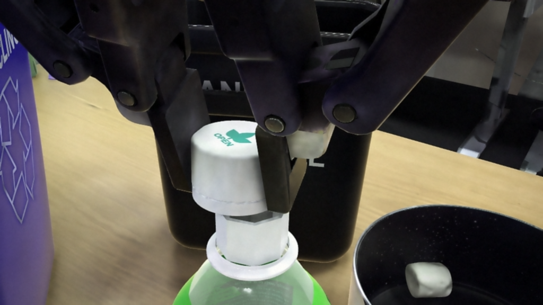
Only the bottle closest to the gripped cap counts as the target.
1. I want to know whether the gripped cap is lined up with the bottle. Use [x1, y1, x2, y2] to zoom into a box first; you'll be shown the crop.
[170, 80, 380, 290]
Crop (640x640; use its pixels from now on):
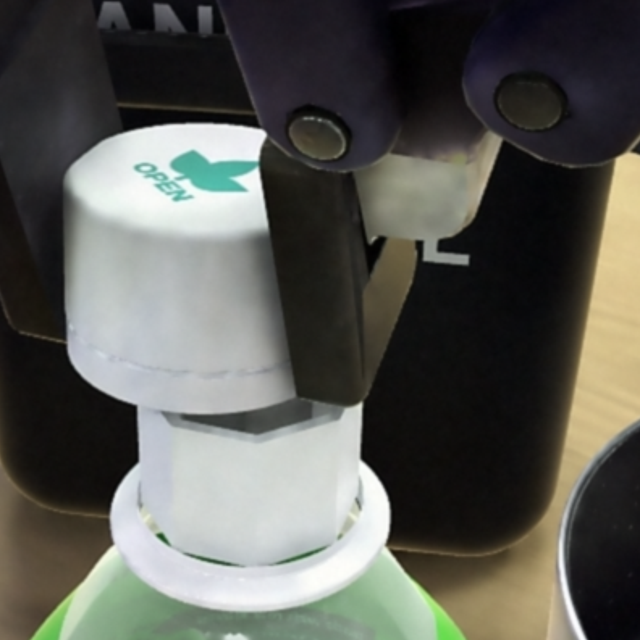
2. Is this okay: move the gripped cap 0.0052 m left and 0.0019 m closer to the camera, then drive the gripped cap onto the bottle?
Not yet. That move goes the wrong way. Tilt the gripped cap's upper end 3.1 degrees closer to the camera, pivoting on its bottom. Shift the gripped cap 0.0052 m right and 0.0019 m closer to the camera. Then guide it straight on.
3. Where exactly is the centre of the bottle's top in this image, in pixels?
[251, 375]
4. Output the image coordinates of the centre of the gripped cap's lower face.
[203, 344]
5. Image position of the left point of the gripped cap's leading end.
[66, 342]
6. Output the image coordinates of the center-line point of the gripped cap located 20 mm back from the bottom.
[206, 177]
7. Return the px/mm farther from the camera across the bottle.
5.1
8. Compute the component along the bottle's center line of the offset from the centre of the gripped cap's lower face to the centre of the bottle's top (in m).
0.0029 m
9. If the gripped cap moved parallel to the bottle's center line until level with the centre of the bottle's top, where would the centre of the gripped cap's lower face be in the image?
[204, 366]
